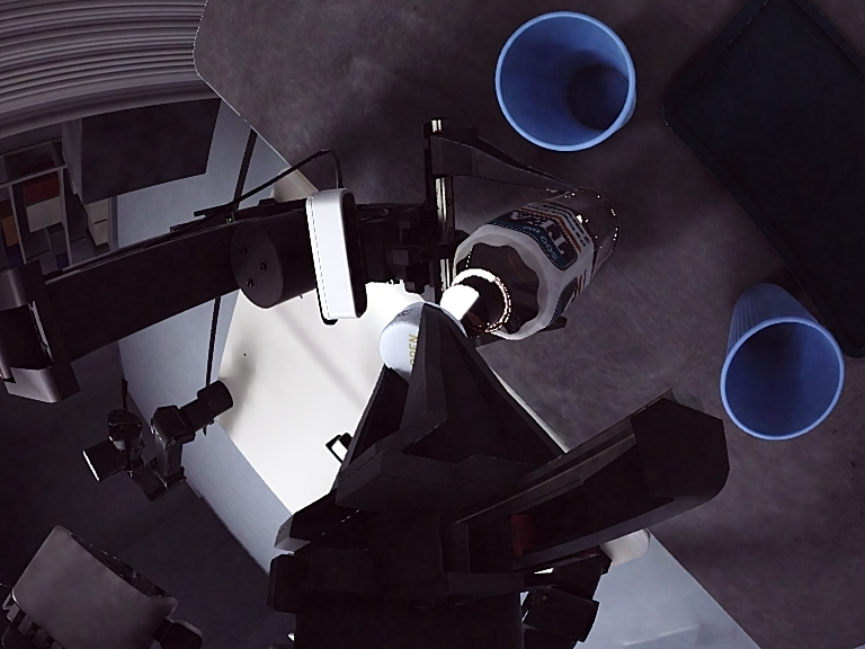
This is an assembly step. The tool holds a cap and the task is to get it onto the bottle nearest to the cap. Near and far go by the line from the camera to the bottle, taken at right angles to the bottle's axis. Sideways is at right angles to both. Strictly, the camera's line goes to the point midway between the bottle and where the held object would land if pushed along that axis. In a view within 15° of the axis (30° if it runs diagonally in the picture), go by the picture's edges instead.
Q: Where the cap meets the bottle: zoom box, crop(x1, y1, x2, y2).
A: crop(360, 230, 530, 400)
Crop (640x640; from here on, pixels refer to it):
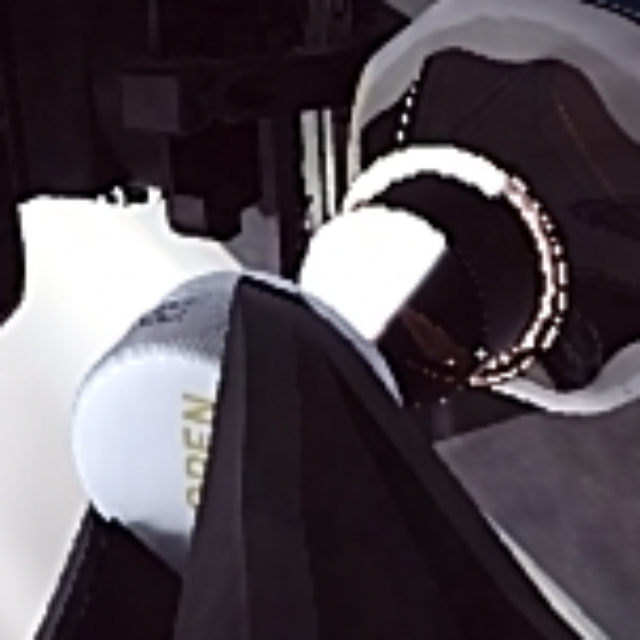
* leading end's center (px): (268, 399)
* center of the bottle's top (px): (389, 308)
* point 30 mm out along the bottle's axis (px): (239, 415)
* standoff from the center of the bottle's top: 25 mm

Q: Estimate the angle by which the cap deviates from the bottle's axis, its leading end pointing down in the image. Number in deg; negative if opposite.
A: -10
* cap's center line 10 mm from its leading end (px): (224, 453)
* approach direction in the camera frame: [0.55, -0.38, 0.75]
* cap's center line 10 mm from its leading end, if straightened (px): (211, 440)
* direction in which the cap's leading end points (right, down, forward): [0.42, -0.50, 0.76]
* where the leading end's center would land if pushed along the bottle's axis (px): (391, 311)
